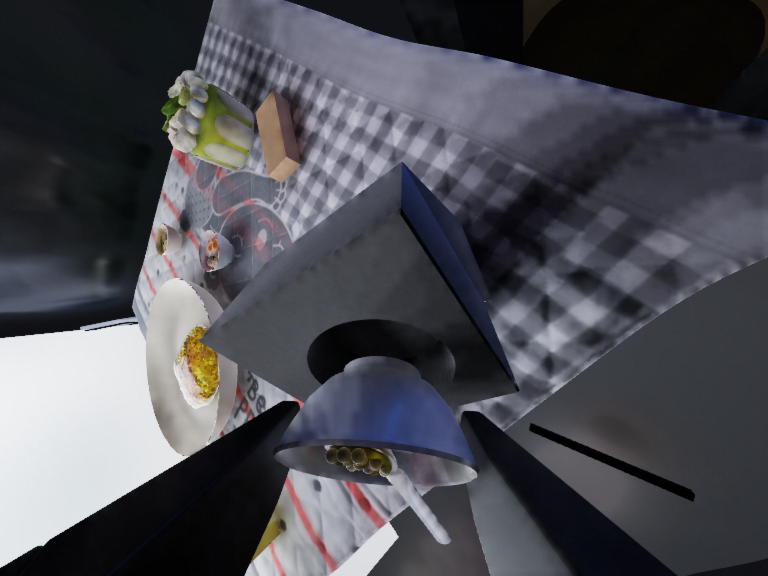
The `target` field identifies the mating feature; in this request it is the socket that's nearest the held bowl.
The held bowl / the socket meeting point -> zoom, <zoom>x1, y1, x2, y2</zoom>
<zoom>250, 226, 600, 576</zoom>
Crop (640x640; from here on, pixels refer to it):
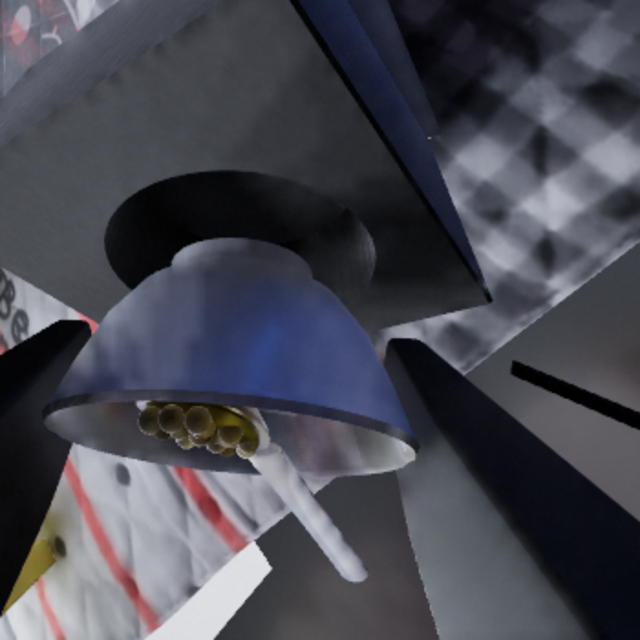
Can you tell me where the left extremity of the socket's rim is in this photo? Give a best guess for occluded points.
(105, 253)
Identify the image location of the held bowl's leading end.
(241, 274)
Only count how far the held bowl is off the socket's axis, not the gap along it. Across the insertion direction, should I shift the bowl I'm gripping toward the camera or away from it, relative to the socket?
I should shift it away from the camera.
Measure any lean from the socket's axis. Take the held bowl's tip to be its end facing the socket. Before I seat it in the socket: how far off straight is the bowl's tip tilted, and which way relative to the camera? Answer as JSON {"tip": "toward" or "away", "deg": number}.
{"tip": "toward", "deg": 6}
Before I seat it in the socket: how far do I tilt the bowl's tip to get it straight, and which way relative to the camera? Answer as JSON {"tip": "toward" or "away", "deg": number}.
{"tip": "away", "deg": 6}
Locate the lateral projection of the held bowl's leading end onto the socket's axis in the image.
(236, 283)
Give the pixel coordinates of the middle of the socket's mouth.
(238, 264)
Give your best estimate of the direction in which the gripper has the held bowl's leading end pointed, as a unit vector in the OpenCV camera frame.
[0.07, -0.69, 0.72]
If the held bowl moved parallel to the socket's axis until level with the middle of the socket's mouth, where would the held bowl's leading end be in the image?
(242, 256)
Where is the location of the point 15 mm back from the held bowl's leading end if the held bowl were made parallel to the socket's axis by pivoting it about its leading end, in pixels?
(232, 389)
